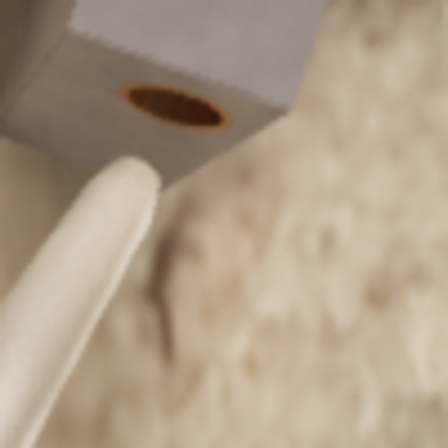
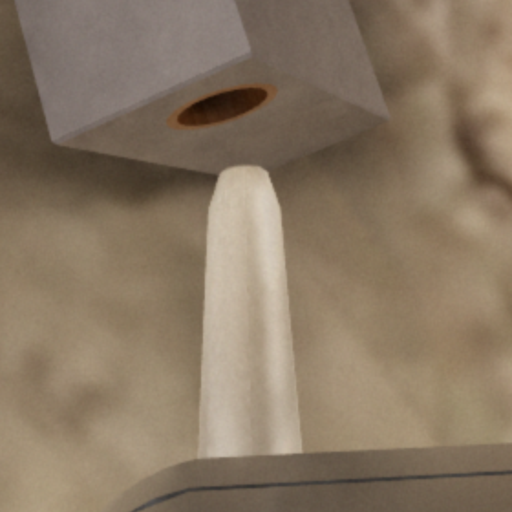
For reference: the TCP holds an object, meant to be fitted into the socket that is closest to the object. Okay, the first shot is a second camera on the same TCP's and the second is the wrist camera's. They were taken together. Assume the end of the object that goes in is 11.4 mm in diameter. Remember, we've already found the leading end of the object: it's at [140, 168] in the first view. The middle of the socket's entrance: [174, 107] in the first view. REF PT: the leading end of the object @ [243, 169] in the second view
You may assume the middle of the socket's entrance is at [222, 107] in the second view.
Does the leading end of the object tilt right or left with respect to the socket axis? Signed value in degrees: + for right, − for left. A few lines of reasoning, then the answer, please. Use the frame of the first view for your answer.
Leading end at [140, 168]
20 mm back along its center line: [60, 296]
If it were straight, that would be at [93, 316]
The difference has a component of 36.7 px left
At about 8.06 px/mm, that's 36.7 / 8.06 = 4.6 mm
Its back end leans asin(4.6 / 20) = 13° that way, so its leading end points right
Final answer: 13
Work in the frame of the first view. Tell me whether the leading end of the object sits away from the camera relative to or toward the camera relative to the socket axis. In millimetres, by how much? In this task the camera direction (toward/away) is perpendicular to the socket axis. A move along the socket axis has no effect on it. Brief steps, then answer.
The first view: leading end at [140, 168], socket at [174, 107]
The second view: leading end at [243, 169], socket at [222, 107]
Let g be the gap along the axis, d the offset away from the first view's camera, and s the offset to the right in the first view
s ≈ -1.8 mm
In the first view it looks 8.5 mm out along the axis: 0.95 g + 0.3 d = 8.5
In the second view it looks 0.2 mm across the axis (right is positive): 0.55 d + 0.84 s = 0.2
Solving: g = 8.0 mm, d = 3.1 mm
Final answer: away, 3.1 mm
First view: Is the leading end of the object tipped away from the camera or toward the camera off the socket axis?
away
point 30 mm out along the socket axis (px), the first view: [103, 333]
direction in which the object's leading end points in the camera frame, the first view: [0.53, -0.82, 0.23]
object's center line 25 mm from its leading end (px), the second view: [247, 364]
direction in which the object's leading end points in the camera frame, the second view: [-0.05, -0.96, 0.28]
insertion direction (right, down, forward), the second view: [-0.32, -0.91, 0.25]
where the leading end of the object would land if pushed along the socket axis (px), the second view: [226, 114]
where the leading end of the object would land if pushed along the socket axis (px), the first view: [158, 110]
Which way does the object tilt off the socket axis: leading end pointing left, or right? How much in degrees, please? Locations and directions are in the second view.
right, 16°
